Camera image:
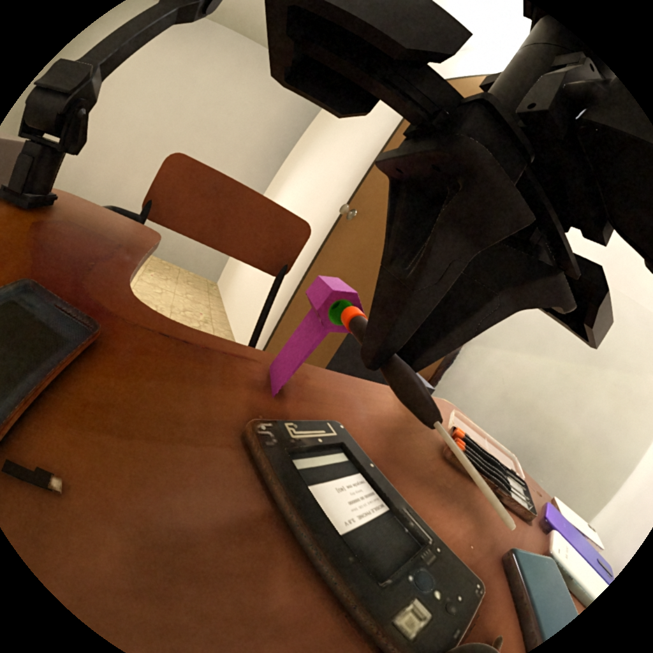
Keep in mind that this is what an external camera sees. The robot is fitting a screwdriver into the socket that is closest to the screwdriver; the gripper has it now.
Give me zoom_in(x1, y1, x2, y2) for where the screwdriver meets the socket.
zoom_in(310, 260, 410, 360)
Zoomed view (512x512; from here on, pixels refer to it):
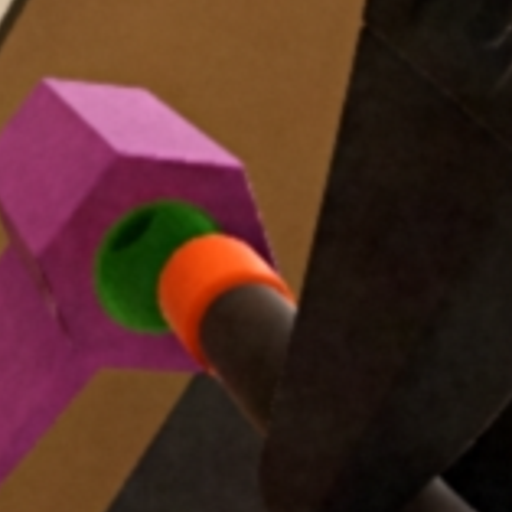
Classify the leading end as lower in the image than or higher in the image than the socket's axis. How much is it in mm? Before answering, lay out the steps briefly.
Leading end at (207,283), socket at (162,267)
Gap along the axis ≈ 6.8 mm
Pushed straight in, it lands at (187,262)
Its miss has a component of 3.8 px up in the image
Scale that way ≈ 8.56 px/mm
Offset = 3.8 / 8.56 = 0.4 mm
Answer: Higher, 0.4 mm
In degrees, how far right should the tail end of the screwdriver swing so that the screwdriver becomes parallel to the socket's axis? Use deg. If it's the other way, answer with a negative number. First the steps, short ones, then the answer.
Leading end at (207,283)
20 mm back along its center line: (271,360)
If it were straight, that would be at (275,356)
The difference has a component of 4.0 px left
At about 10.08 px/mm, that's 4.0 / 10.08 = 0.4 mm
Its tail end leans asin(0.4 / 20) = 1° that way, so its leading end points right
Answer: 1
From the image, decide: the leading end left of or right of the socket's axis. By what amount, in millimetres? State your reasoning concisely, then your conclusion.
Leading end at (207,283), socket at (162,267)
Gap along the axis ≈ 6.8 mm
Pushed straight in, it lands at (187,262)
Its miss has a component of 25.4 px right
Scale that way ≈ 8.71 px/mm
Offset = 25.4 / 8.71 = 2.9 mm
Answer: Right, 2.9 mm
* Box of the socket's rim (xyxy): [99, 205, 223, 328]
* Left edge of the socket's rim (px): (99,273)
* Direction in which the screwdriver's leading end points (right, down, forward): [-0.22, -0.40, 0.89]
